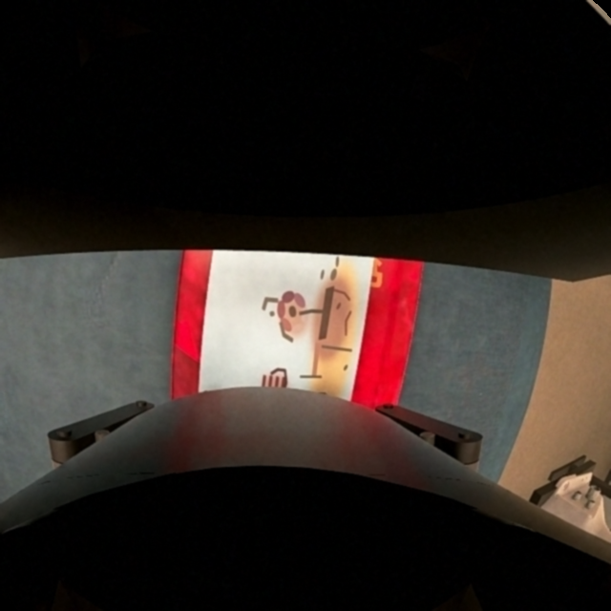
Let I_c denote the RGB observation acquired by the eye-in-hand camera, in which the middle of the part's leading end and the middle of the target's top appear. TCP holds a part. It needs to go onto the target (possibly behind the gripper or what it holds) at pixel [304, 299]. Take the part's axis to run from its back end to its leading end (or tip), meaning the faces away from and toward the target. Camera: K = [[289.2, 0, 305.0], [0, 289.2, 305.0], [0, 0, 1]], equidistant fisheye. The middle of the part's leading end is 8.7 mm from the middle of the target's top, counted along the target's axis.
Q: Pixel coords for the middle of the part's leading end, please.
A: (286, 318)
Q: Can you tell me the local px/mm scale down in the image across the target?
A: 1.7
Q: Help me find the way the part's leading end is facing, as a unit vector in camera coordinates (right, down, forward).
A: [-0.14, -0.07, 0.99]
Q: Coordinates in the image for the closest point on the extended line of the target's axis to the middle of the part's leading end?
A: (307, 300)
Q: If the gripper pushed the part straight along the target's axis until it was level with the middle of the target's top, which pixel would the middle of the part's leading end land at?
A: (285, 317)
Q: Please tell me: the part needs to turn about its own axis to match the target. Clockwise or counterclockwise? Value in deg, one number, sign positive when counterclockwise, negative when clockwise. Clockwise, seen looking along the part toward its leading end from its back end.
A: 0
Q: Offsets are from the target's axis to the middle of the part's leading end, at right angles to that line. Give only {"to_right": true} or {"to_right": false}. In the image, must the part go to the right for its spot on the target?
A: {"to_right": true}
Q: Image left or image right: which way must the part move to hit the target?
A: Image right
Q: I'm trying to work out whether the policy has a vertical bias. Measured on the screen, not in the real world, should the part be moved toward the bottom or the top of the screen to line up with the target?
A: Top
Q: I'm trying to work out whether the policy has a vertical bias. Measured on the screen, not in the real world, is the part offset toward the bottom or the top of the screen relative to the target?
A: Bottom
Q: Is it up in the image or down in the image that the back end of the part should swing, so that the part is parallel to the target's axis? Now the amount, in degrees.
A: down, 1°
